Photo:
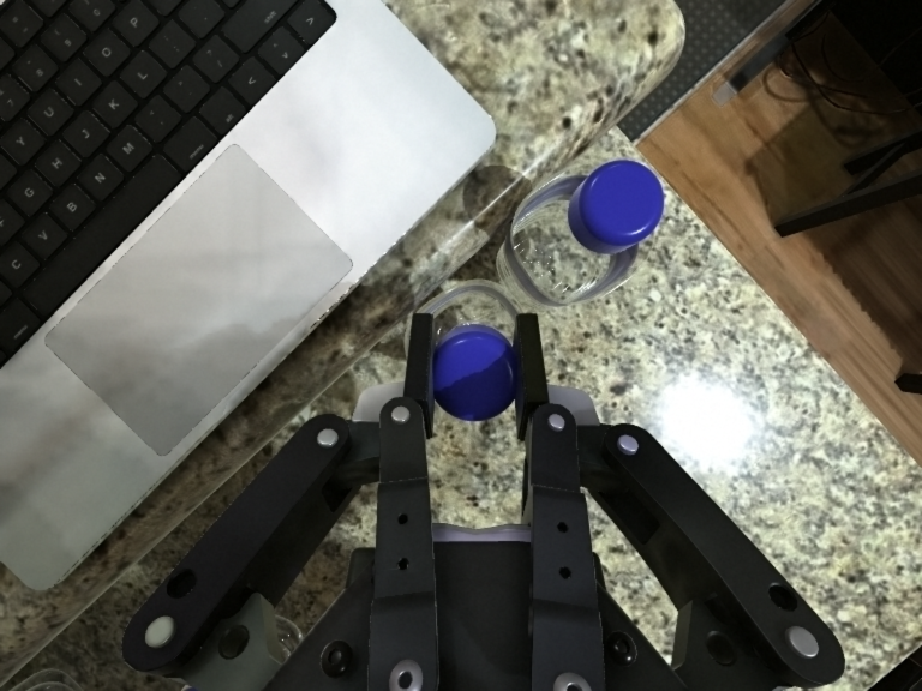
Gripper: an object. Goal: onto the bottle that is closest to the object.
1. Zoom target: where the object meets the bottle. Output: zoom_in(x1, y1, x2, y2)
zoom_in(390, 300, 530, 440)
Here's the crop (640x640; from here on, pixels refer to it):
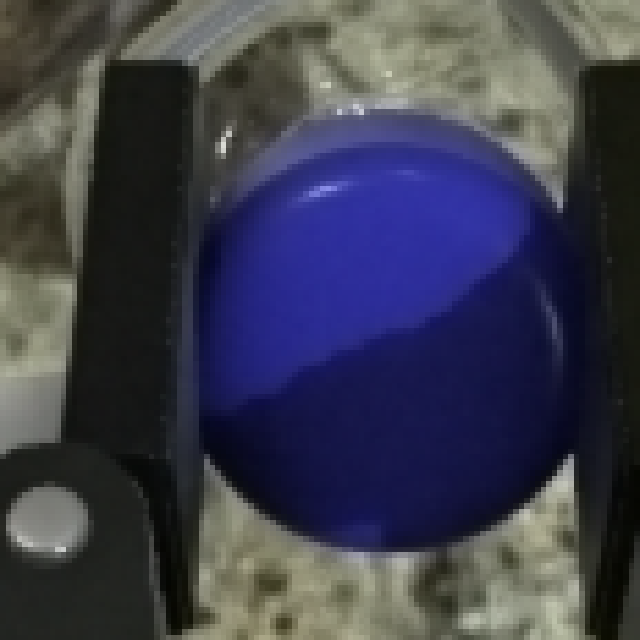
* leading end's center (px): (385, 302)
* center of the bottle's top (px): (388, 247)
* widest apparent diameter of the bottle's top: 311 px
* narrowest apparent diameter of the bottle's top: 303 px
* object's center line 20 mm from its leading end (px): (387, 365)
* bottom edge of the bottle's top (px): (388, 402)
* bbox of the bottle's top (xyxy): [235, 95, 541, 398]
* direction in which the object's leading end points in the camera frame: [0.02, -0.18, 0.98]
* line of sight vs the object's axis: 13°
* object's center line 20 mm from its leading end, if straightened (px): (390, 327)
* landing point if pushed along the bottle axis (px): (384, 296)
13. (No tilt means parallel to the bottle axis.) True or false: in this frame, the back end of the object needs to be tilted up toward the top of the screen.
True
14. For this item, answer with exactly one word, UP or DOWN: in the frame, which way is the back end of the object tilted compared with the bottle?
DOWN
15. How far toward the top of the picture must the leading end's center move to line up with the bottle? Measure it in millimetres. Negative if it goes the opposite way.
4.1
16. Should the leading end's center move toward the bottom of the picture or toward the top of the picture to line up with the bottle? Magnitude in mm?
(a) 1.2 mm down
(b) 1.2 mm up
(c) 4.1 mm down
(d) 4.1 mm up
d
